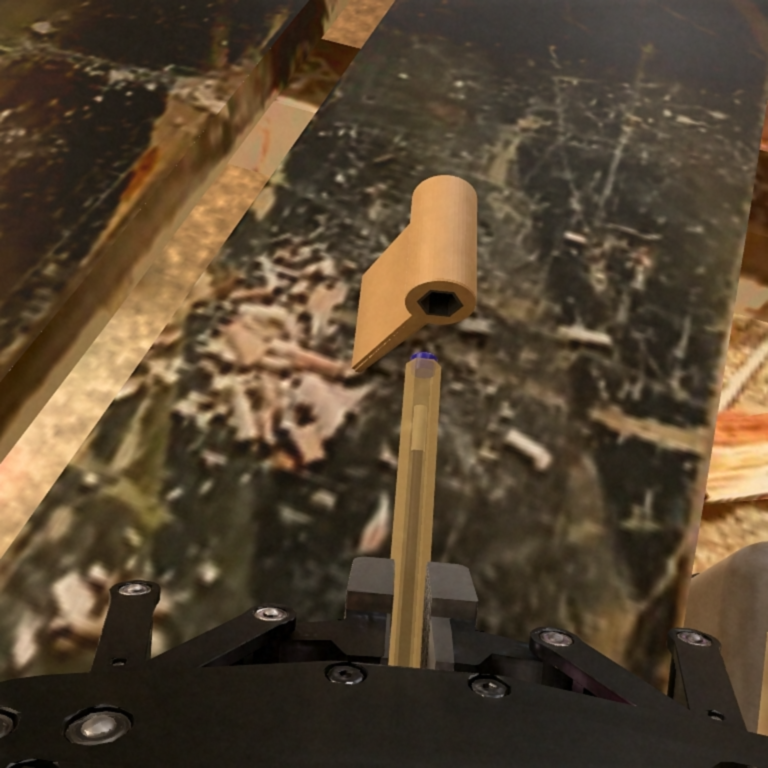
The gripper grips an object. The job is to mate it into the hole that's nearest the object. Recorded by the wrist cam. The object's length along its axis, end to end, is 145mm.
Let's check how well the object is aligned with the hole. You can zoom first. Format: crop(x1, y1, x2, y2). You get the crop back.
crop(270, 250, 600, 580)
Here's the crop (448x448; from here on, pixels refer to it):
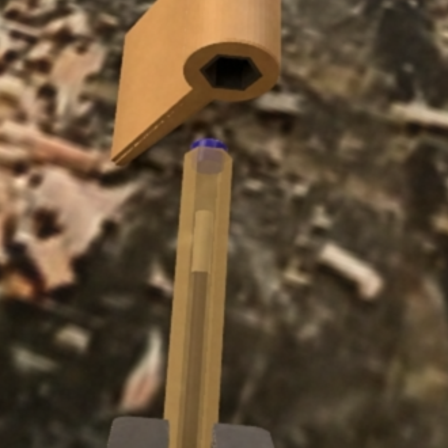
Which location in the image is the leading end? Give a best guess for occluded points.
(209, 145)
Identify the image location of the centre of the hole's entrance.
(231, 72)
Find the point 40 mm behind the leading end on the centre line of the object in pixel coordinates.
(192, 391)
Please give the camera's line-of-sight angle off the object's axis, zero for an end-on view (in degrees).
63°
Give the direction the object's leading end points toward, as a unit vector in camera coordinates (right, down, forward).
[0.09, -0.91, 0.41]
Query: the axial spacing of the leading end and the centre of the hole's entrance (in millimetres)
18 mm
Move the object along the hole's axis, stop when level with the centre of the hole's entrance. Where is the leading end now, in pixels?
(214, 56)
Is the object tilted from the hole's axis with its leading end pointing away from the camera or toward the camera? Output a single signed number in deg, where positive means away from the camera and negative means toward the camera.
-7
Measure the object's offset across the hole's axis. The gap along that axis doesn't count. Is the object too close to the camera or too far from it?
Too close
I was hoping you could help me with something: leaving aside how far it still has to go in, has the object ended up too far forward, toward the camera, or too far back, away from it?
forward
